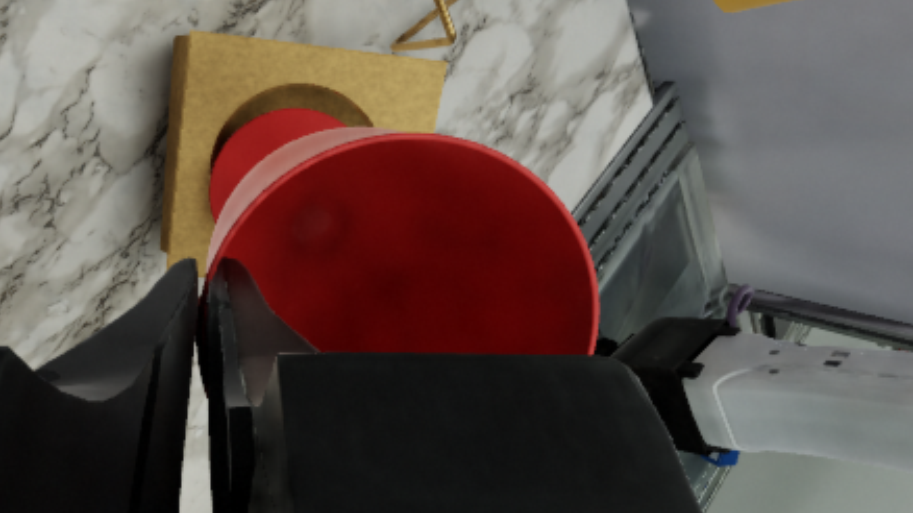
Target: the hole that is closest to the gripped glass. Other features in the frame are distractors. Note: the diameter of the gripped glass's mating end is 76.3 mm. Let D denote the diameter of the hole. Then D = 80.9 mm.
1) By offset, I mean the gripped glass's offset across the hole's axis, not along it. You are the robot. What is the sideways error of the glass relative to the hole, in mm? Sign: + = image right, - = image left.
-2.5 mm
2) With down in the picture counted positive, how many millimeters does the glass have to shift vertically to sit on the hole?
-8.3 mm
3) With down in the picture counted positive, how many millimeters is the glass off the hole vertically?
8.3 mm
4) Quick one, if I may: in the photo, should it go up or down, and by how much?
Up, 8.3 mm
